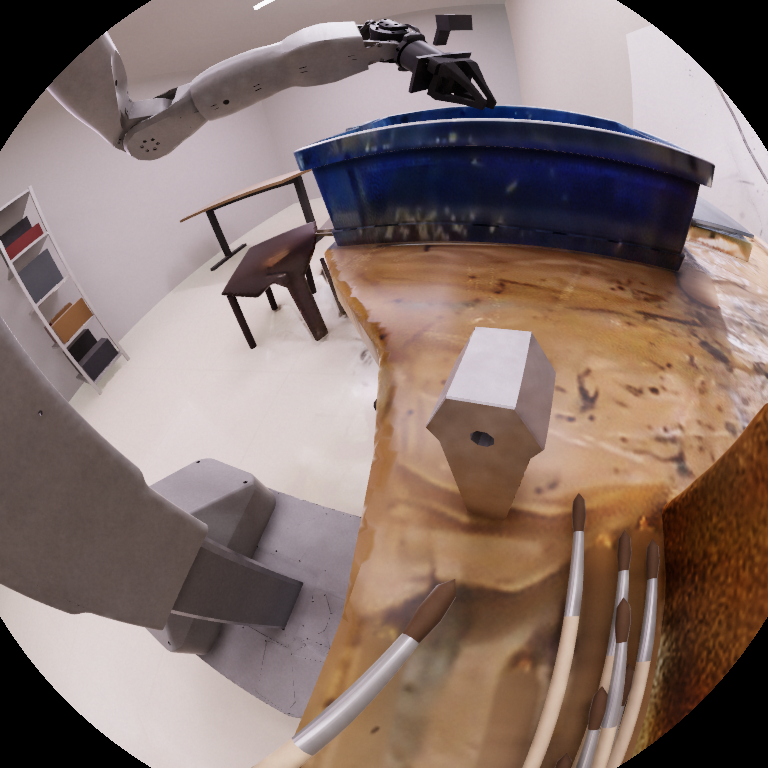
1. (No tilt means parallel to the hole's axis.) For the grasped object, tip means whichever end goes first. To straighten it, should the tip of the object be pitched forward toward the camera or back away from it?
The tip should be pitched forward toward the camera.
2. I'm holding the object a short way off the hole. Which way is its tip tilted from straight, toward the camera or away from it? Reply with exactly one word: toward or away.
away
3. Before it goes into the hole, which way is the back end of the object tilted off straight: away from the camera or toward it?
The back end is tilted 14° toward the camera.
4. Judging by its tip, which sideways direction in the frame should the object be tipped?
Left
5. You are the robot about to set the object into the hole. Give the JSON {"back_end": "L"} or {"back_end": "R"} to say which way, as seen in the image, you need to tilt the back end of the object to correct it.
{"back_end": "R"}
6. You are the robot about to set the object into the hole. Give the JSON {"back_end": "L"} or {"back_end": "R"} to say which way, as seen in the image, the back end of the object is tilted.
{"back_end": "L"}
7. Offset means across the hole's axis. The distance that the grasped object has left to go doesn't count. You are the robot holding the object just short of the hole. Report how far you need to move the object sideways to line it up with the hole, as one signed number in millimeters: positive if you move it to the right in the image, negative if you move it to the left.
-6 mm
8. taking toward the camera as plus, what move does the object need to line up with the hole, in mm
+9 mm
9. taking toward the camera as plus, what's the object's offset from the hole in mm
-9 mm
